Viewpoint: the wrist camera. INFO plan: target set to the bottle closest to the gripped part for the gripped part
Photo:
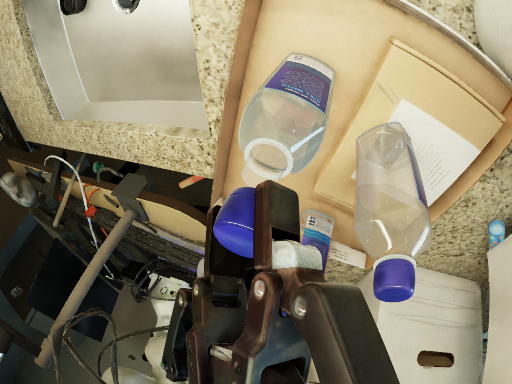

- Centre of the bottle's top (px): (259,178)
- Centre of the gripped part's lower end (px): (256,207)
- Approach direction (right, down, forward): [0.32, -0.69, 0.65]
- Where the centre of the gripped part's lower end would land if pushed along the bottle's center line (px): (270,174)

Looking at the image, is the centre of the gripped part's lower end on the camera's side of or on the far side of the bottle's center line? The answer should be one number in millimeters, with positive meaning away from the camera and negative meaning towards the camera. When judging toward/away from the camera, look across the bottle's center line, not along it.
-7.0

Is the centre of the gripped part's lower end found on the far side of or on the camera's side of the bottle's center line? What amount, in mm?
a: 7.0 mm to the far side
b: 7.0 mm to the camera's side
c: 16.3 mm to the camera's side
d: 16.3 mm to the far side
b
